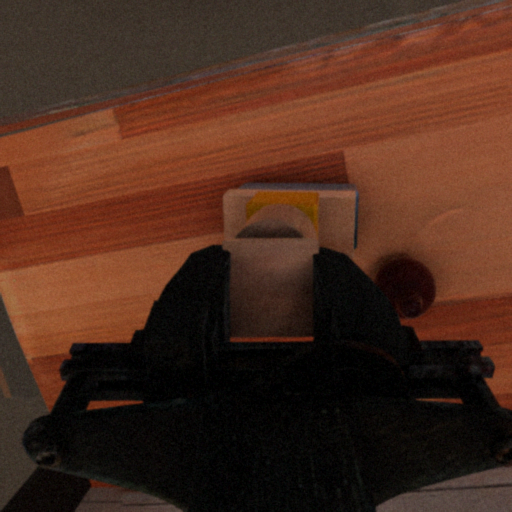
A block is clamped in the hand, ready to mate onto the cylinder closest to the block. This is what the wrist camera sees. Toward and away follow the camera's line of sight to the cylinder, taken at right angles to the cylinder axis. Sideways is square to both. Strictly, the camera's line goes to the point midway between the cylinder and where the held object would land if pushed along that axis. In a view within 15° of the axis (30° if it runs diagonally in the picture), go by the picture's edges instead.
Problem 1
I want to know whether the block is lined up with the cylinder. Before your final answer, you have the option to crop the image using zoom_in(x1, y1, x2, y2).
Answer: zoom_in(190, 200, 370, 380)
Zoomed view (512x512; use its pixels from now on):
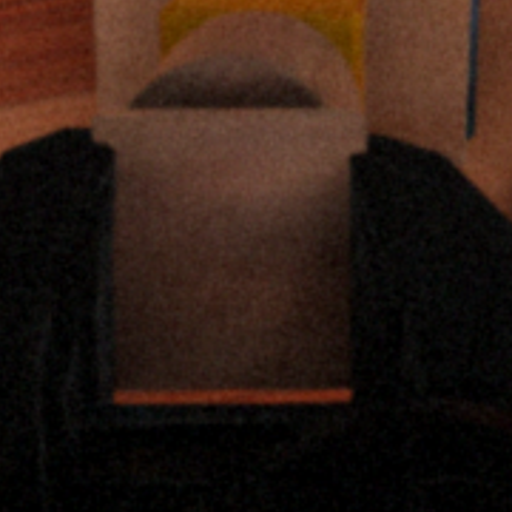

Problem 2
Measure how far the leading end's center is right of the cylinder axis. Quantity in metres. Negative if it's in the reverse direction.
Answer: 0.003

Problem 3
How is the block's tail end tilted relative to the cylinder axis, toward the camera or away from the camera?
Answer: toward

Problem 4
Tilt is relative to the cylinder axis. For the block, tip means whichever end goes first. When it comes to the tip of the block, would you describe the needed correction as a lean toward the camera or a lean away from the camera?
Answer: Toward

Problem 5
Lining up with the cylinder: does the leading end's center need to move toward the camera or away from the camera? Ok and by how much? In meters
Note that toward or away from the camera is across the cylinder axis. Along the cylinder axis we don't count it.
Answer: toward, 0.005 m

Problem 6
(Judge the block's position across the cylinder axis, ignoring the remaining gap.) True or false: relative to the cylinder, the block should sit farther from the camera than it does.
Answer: False

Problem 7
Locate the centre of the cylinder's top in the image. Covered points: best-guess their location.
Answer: x=227, y=176

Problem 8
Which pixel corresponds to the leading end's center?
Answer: x=228, y=235

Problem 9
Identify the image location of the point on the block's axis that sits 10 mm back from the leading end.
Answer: x=230, y=248

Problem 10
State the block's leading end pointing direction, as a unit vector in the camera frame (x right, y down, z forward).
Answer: [0.01, -0.09, 1.00]

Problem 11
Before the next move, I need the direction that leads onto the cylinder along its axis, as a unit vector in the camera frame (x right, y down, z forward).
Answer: [0.16, -0.29, 0.94]

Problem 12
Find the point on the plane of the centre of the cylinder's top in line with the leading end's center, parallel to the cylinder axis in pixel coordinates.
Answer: x=234, y=219

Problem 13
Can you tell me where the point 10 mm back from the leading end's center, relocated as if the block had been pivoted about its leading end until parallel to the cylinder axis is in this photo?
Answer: x=216, y=266

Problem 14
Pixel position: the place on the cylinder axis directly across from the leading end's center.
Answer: x=221, y=191
